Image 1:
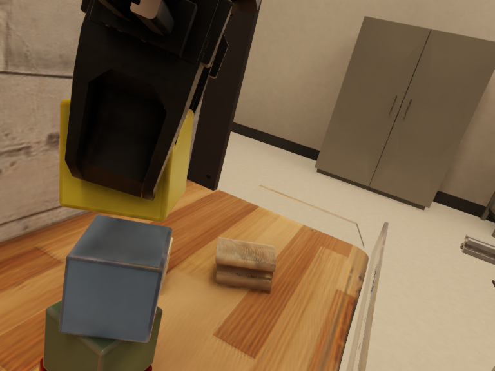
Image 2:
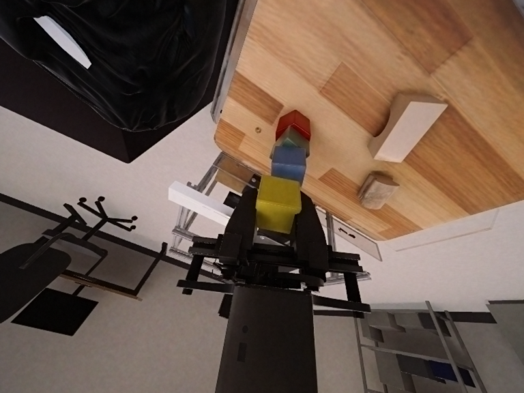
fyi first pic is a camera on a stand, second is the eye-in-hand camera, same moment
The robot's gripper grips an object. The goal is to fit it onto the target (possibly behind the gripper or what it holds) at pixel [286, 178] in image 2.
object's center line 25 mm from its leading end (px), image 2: (274, 214)

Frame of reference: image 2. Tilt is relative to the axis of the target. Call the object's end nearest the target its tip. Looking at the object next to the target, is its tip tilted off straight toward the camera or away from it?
Its tip is tilted off away from the camera.

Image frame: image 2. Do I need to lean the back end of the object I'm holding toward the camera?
No.
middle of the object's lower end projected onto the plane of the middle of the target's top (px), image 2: (280, 177)

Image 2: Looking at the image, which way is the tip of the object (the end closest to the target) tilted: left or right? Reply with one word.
left

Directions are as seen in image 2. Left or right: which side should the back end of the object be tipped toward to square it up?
Left
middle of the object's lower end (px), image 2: (277, 191)
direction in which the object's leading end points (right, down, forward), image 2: [0.14, -0.67, 0.73]
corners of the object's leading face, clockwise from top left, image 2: (262, 173), (299, 180), (289, 206), (257, 200)
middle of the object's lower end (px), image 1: (129, 199)
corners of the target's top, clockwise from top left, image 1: (95, 213), (173, 226), (163, 270), (64, 255)
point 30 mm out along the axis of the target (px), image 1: (138, 157)
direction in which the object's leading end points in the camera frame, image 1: [-0.15, 0.95, 0.28]
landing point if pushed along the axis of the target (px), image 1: (122, 248)

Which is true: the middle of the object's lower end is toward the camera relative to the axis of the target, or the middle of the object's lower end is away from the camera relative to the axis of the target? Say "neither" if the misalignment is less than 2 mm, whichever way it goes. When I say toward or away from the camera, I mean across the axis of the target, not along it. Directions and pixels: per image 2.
neither

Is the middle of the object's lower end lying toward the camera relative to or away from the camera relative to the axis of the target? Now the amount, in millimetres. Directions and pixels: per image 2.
away, 0.5 mm

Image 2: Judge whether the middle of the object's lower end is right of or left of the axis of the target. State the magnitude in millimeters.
left, 6.0 mm

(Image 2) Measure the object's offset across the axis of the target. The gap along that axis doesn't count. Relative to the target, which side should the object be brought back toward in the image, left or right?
Right

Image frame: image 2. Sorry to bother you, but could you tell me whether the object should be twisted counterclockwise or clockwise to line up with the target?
Counterclockwise
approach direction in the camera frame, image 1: [-0.24, 0.91, 0.33]
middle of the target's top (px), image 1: (126, 239)
